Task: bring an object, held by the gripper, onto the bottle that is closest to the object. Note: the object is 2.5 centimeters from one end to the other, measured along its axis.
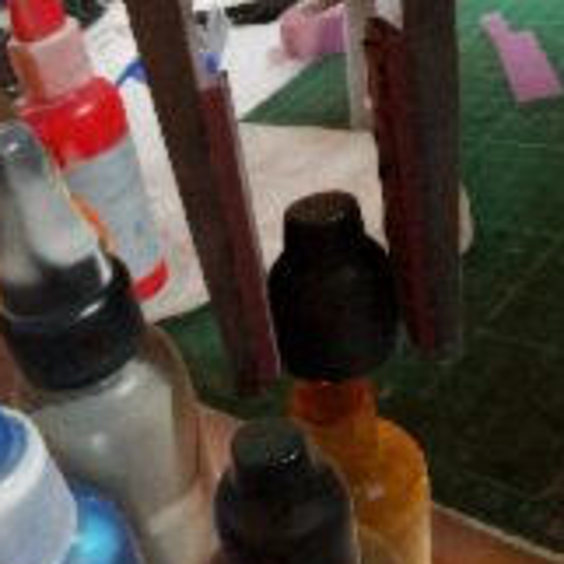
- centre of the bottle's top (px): (330, 396)
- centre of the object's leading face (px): (337, 348)
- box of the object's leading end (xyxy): [276, 315, 401, 385]
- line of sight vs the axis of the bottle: 47°
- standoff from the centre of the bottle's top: 11 mm
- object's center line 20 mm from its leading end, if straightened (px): (325, 241)
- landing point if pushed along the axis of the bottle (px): (343, 400)
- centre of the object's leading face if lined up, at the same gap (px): (323, 345)
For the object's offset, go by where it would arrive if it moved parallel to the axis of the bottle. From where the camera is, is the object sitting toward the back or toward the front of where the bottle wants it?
front
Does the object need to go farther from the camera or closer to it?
Farther from the camera, by 1 mm.
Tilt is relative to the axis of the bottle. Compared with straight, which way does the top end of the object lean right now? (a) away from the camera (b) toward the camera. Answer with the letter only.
a
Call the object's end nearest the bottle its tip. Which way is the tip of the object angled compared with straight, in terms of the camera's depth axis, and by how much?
Toward the camera, 5°
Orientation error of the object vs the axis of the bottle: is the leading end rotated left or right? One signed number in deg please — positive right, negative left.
1
